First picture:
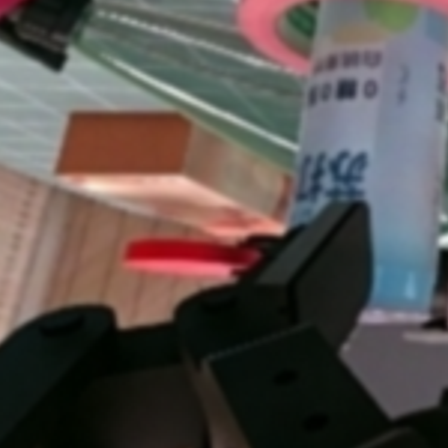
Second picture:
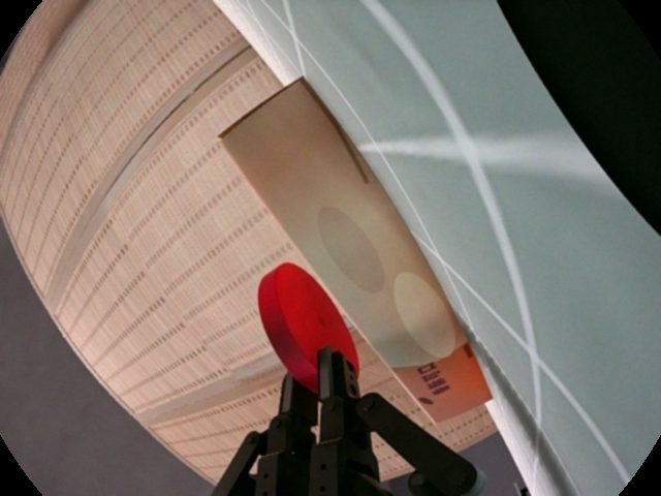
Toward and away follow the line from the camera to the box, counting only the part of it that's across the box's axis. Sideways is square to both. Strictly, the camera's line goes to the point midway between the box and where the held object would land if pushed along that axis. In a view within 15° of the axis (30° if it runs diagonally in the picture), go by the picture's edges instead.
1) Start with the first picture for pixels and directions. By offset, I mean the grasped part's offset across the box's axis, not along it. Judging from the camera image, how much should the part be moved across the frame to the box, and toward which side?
2.5 mm toward the left
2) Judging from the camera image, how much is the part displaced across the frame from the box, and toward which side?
2.5 mm toward the right
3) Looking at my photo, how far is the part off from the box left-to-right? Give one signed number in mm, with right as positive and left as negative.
+2.5 mm
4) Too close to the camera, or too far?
Too far.
